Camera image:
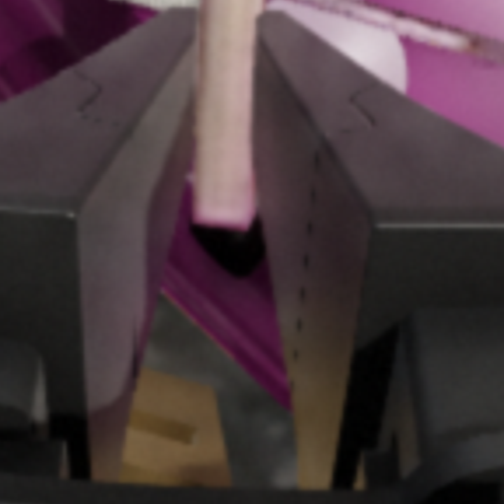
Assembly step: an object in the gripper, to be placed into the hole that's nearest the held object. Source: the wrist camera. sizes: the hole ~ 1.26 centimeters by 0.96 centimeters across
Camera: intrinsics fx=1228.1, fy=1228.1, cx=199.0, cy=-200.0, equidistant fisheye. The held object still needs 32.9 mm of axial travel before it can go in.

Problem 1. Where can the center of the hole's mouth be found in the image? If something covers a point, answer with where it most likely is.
[156, 425]

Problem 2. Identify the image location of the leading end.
[223, 219]

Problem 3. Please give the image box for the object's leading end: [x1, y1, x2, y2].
[191, 206, 255, 232]

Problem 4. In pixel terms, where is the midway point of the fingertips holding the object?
[232, 32]

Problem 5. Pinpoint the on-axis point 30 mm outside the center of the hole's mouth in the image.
[219, 236]

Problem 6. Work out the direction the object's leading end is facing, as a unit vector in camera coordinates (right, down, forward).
[-0.03, 0.98, 0.19]

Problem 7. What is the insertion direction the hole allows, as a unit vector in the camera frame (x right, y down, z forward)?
[-0.31, 0.93, -0.19]

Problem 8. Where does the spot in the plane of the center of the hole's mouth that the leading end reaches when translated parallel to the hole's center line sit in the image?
[152, 428]

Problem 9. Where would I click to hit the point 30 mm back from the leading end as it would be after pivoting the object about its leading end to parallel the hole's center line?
[288, 18]

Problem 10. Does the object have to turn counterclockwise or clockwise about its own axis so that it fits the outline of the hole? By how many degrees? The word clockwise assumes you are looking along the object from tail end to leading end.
Hard to tell from this view: somewhere between 8° counterclockwise and 37° counterclockwise. A closer look or another angle would help.

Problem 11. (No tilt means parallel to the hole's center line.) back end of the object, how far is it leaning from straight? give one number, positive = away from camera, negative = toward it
-24°

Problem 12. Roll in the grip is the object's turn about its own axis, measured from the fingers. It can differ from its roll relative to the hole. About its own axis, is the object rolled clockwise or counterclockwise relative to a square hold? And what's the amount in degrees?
Can't tell exactly from this view: probably between 20° clockwise and 10° counterclockwise. I'd look again from closer, or from another side.

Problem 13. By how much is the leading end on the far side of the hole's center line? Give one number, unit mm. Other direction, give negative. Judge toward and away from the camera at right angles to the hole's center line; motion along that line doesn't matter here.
-2.1

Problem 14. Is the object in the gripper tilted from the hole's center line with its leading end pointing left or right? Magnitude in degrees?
Right, 13°

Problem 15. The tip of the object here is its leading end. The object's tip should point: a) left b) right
a

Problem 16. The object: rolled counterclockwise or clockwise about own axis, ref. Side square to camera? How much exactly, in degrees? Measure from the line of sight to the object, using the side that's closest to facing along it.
Can't tell exactly from this view: probably between 18° clockwise and 11° counterclockwise. A closer look or another angle would help.
